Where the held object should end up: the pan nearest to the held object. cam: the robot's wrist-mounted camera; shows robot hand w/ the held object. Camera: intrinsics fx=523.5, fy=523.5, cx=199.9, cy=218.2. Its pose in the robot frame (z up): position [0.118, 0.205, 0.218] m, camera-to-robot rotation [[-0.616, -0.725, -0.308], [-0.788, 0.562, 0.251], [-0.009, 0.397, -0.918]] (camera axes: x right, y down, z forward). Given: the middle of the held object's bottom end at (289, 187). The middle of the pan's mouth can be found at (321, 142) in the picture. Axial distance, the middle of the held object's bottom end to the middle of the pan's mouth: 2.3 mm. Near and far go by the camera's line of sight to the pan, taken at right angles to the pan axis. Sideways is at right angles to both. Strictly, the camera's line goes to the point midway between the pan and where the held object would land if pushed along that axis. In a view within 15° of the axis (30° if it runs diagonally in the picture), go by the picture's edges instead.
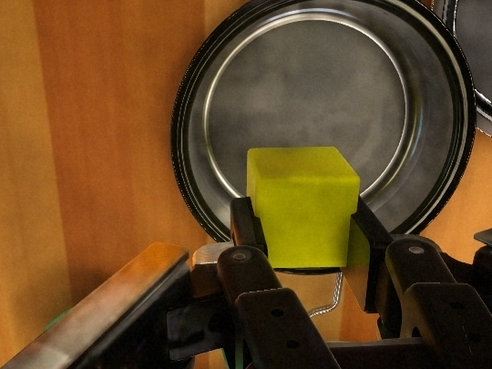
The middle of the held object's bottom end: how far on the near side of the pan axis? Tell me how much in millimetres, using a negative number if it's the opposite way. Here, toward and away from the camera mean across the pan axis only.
-7.3
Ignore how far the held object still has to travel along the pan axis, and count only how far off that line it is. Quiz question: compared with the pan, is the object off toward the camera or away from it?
Away from it
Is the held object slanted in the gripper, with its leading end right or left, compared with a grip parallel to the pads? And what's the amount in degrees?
Right, 1 deg
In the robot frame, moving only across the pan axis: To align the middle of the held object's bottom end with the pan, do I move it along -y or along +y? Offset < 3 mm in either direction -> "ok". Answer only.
-y
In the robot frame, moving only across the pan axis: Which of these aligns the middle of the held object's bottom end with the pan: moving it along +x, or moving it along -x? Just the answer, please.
+x
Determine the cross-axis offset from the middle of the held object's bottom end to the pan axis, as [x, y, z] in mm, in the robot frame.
[5.7, -17.0, 0.0]
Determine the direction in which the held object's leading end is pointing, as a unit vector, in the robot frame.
[0.03, -0.01, -1.00]
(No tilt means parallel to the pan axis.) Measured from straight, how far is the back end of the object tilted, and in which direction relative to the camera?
2°, away from the camera
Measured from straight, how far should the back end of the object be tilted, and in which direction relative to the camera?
2°, toward the camera
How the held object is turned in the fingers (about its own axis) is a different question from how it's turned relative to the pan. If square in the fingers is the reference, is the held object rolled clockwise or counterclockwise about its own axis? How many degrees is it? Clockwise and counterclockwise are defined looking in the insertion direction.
Clockwise, 1 deg
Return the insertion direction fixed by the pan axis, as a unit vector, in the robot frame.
[0.00, 0.00, -1.00]
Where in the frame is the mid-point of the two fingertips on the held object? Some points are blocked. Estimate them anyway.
(293, 218)
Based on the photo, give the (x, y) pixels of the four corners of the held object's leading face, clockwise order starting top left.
(247, 147), (336, 145), (328, 225), (245, 227)
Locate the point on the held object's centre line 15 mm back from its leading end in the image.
(297, 205)
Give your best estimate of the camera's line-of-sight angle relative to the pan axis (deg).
19 deg
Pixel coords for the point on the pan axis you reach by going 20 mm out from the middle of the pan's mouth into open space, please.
(335, 160)
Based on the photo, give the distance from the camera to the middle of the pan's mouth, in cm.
18.0 cm
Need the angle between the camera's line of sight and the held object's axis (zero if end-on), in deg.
24 deg
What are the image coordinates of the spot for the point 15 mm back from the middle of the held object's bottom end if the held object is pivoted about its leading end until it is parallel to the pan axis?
(296, 204)
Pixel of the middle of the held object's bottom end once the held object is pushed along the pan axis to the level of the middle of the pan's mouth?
(288, 185)
